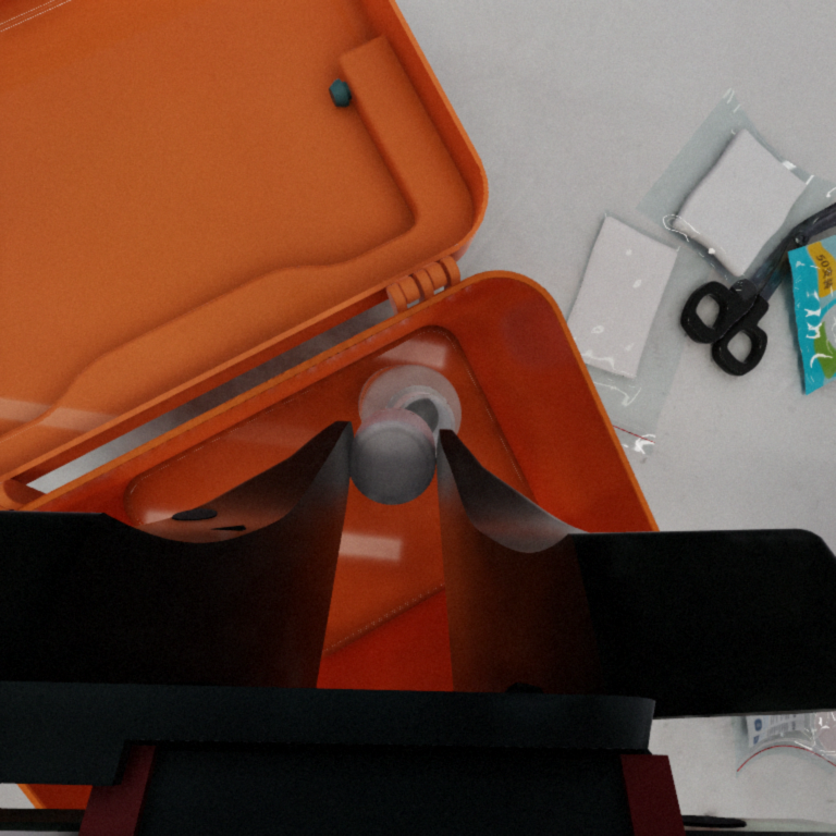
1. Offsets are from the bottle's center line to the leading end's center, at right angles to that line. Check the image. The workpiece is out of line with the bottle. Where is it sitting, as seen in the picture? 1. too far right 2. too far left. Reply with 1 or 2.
2
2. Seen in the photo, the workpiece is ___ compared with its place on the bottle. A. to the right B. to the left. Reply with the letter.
B
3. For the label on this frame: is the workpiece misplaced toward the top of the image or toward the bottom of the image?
Bottom
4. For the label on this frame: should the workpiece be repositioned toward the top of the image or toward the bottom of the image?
Top
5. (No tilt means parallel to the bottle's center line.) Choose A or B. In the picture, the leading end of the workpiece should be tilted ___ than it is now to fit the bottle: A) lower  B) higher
A
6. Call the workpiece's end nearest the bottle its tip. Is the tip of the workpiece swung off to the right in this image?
Yes.
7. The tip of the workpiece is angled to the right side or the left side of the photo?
It is angled to the right side.
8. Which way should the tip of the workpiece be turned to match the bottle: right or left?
Left
